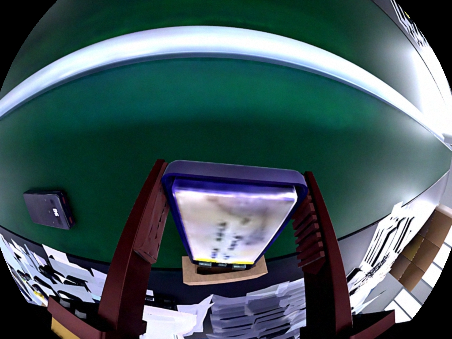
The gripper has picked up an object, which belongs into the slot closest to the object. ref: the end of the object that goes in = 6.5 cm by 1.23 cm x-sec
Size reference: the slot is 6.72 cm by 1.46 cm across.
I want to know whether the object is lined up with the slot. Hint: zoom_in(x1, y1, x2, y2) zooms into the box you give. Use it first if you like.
zoom_in(130, 150, 310, 330)
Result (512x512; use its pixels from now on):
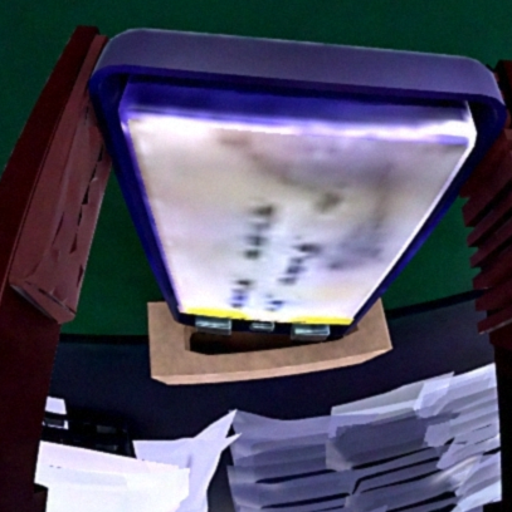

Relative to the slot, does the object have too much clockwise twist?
Yes.

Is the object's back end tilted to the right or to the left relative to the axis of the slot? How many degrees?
0°

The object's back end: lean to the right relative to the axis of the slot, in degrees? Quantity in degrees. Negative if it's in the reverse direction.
0

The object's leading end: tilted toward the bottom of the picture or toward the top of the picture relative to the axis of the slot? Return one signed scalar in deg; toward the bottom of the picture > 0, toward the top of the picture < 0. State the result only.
+4

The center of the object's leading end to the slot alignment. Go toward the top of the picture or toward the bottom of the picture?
down

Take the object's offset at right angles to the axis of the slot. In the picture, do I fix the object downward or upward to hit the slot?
Fix it downward in the picture.
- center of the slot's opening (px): (271, 331)
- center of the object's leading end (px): (261, 325)
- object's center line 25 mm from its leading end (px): (264, 307)
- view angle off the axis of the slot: 10°
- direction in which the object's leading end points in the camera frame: [-0.07, 0.74, 0.67]

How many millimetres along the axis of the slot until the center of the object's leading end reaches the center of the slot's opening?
Can't tell exactly when looking along the axis: roughly 0 to 3 mm. A look from the side would settle it.
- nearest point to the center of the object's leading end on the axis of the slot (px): (271, 331)
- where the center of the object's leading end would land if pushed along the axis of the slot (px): (261, 325)
